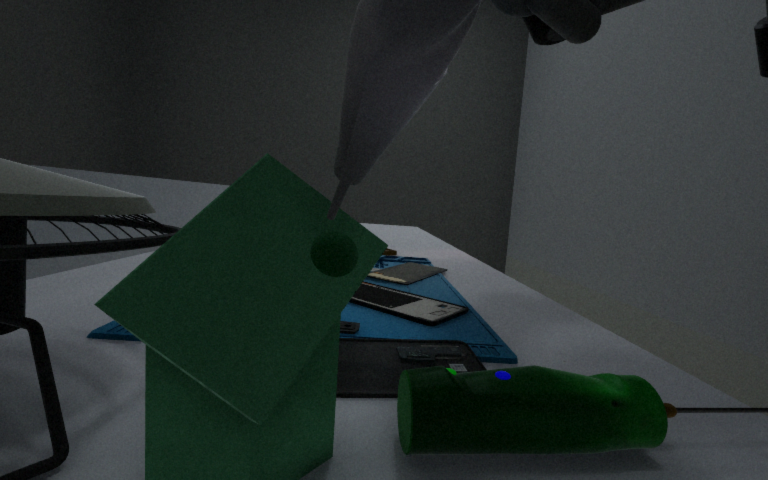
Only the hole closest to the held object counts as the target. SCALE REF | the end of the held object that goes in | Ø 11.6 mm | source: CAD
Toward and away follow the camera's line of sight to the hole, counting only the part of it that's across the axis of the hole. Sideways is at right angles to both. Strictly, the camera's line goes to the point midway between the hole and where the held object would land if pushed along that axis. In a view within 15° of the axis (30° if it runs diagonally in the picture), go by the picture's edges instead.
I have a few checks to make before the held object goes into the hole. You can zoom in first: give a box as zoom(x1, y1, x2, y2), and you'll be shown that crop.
zoom(190, 50, 460, 320)
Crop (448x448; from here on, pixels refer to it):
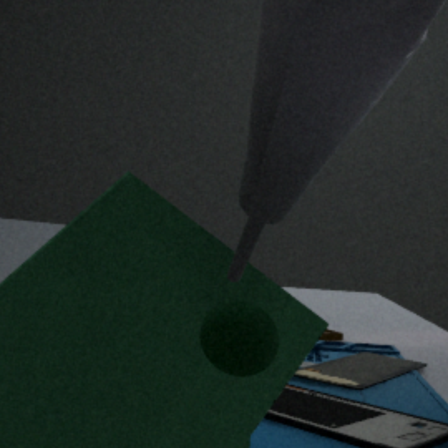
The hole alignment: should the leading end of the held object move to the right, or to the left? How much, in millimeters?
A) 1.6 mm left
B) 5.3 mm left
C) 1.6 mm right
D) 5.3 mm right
D
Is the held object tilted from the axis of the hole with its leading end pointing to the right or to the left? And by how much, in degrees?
right, 2°
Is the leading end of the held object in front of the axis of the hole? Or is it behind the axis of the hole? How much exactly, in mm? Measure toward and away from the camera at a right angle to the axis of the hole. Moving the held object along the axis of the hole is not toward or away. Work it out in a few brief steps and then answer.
Leading end at [233, 276], hole at [240, 337]
Gap along the axis ≈ 12.1 mm
Pushed straight in, it lands at [216, 310]
Its miss has a component of 12.9 px away from the viewer
Scale that way ≈ 5.75 px/mm
Offset = 12.9 / 5.75 = 2.2 mm
=> behind, 2.2 mm
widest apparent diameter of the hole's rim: 81 px
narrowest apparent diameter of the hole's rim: 73 px
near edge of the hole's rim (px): [222, 371]
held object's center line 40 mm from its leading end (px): [327, 51]
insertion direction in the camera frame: [-0.34, 0.39, 0.86]
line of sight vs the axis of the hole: 25°
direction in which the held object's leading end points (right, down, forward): [-0.32, 0.45, 0.83]
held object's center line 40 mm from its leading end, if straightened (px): [334, 74]
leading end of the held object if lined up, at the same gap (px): [260, 307]
